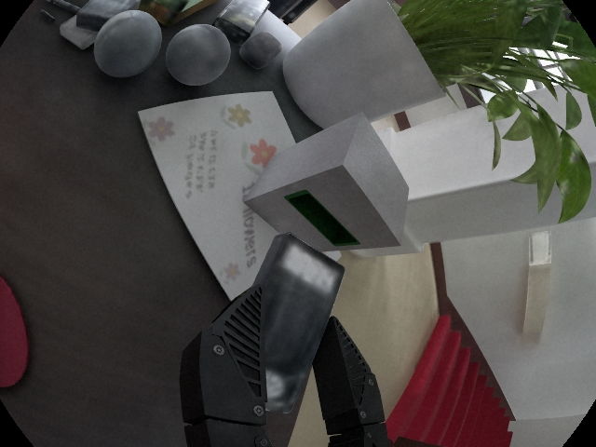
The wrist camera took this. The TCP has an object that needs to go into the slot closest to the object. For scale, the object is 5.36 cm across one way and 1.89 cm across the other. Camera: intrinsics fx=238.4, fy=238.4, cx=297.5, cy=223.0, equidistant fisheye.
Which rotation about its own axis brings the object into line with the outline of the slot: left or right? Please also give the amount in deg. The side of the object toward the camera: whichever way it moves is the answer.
right, 8°
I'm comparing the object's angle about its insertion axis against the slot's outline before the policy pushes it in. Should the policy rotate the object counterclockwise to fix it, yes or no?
No.
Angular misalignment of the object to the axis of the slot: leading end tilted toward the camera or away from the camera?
toward
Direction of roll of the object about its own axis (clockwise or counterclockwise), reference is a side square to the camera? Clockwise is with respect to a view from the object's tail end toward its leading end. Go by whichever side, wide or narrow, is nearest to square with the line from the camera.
clockwise
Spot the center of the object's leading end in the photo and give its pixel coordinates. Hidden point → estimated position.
(312, 251)
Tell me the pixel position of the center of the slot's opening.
(324, 221)
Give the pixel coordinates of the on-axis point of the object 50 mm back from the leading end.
(285, 319)
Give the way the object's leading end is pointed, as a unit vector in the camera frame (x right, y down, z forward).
[0.36, -0.83, 0.42]
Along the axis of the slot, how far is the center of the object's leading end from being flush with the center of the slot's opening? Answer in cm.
2.53 cm
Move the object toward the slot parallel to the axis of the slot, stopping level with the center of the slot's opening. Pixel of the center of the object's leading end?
(324, 221)
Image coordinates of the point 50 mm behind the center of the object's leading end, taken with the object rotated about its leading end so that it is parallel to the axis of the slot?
(284, 319)
